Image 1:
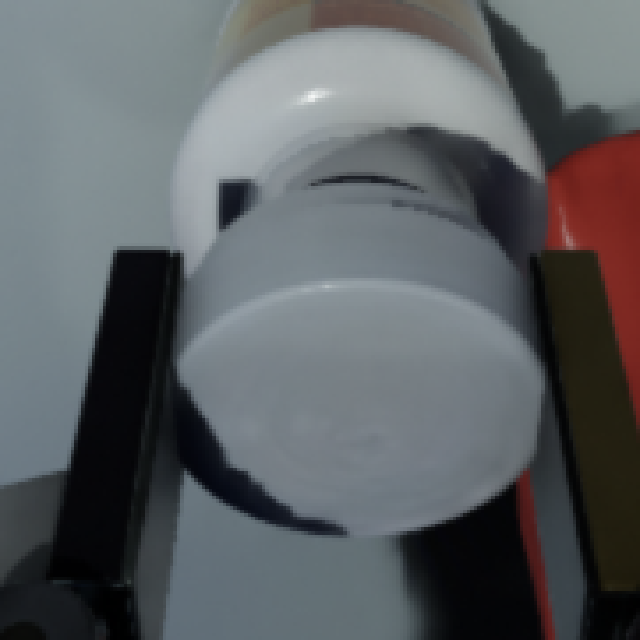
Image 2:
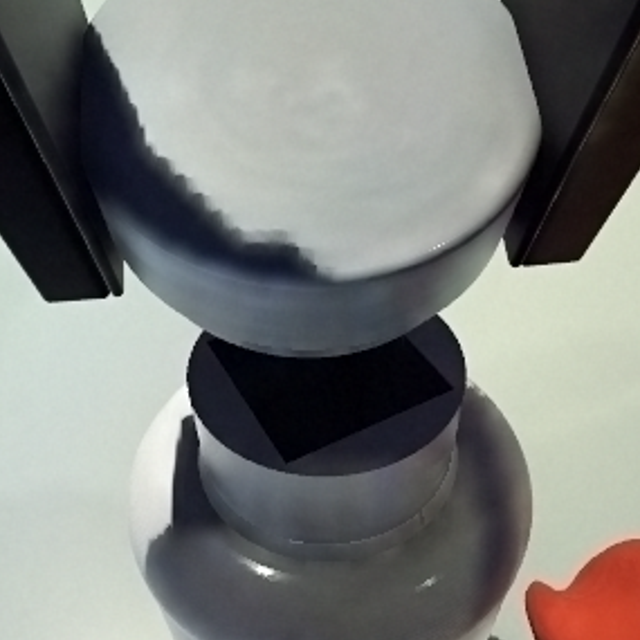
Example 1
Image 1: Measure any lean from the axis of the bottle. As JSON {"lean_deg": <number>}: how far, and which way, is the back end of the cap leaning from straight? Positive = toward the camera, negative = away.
{"lean_deg": -19}
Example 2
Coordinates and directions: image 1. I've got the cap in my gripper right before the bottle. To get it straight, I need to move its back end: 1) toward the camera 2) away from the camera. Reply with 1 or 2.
1
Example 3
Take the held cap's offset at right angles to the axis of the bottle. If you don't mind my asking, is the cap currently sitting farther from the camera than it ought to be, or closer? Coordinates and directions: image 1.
closer
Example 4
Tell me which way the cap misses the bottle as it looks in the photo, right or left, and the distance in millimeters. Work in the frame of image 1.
Left, 0.8 millimeters
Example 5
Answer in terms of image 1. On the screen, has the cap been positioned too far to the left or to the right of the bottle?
It has been positioned too far to the left.
